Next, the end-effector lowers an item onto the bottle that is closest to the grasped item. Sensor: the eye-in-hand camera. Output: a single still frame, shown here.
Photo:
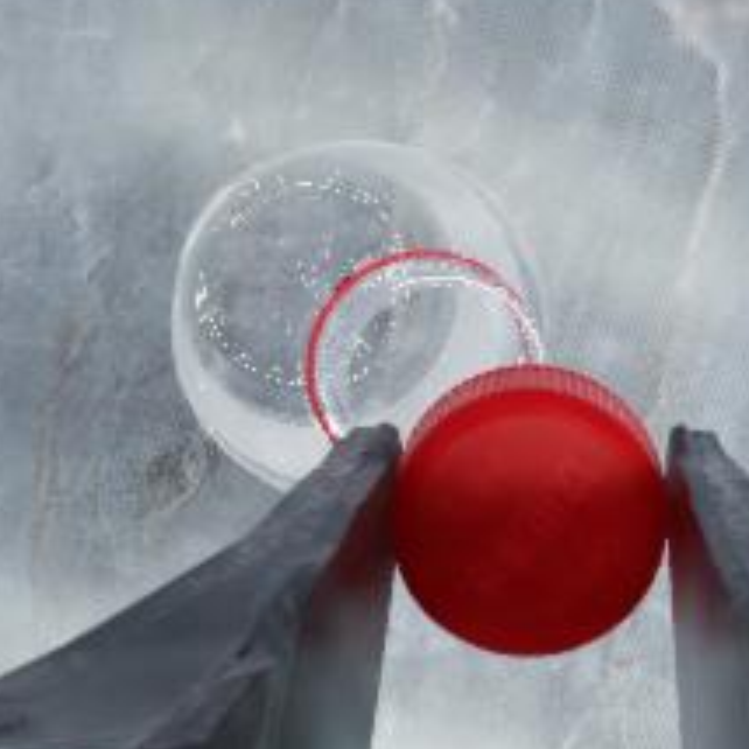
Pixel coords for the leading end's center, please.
[529, 496]
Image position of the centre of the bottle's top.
[442, 380]
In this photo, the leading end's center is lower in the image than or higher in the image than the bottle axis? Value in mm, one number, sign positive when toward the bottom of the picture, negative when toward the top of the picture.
11
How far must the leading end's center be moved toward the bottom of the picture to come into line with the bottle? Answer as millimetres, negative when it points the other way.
-11
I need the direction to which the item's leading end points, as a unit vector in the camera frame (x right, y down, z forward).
[-0.04, -0.15, 0.99]
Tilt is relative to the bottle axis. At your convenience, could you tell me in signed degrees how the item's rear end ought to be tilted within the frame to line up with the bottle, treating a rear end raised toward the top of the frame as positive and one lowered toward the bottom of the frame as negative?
+4.5°
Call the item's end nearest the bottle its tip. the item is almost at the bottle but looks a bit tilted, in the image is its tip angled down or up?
its tip is angled up.
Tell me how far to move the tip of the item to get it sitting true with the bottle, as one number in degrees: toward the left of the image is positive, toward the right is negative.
14.0°
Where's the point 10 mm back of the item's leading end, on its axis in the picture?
[529, 525]
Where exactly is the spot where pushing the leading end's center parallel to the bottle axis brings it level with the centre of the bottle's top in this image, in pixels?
[506, 475]
